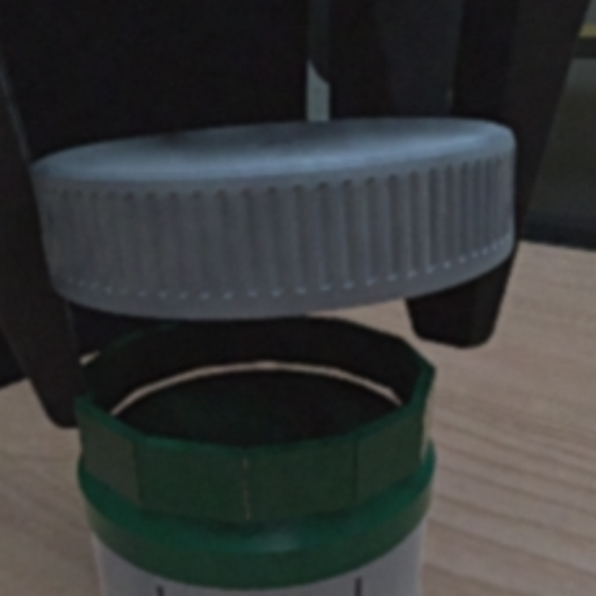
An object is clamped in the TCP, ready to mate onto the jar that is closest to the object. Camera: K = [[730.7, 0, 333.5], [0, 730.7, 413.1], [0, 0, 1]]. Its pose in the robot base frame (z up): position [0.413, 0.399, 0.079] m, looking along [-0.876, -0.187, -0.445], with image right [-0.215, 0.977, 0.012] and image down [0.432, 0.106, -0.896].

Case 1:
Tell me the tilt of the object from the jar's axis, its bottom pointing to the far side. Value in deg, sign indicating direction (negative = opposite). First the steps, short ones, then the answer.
Bottom at (283, 247)
10 mm back along its center line: (273, 131)
If it were straight, that would be at (281, 131)
The difference has a component of 0.2 px to the far side
At about 1.17 px/mm, that's 0.2 / 1.17 = 0.2 mm
Its top leans asin(0.2 / 10) = 1° that way, so its bottom points to the near side
Answer: -1
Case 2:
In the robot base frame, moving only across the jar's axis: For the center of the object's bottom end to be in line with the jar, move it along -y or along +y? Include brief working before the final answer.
Move right ≈ -2.8 mm, along [-0.30, 0.95, 0.00]
Move to the far side ≈ -0.3 mm, along [-0.95, -0.30, 0.00]
y: -2.8 × 0.95 + -0.3 × -0.3 = -2.6 mm
Answer: -y
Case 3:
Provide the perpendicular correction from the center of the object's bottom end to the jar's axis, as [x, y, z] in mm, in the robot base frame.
[1.1, -2.6, 0.0]
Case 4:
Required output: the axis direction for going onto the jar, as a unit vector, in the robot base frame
[0.00, 0.00, -1.00]
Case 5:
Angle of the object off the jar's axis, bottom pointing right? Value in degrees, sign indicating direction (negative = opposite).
+4
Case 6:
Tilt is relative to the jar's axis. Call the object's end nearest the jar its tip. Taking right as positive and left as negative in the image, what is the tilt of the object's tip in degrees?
4°
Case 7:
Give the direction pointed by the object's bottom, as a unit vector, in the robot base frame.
[0.00, 0.07, -1.00]
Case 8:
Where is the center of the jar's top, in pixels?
(257, 367)
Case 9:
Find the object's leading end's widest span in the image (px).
463
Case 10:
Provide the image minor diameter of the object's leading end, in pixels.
108
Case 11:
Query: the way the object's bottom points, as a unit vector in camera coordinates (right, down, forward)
[0.06, 0.90, 0.43]
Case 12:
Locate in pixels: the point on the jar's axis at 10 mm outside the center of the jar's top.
(254, 268)
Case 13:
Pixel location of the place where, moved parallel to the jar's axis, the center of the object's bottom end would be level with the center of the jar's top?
(286, 366)
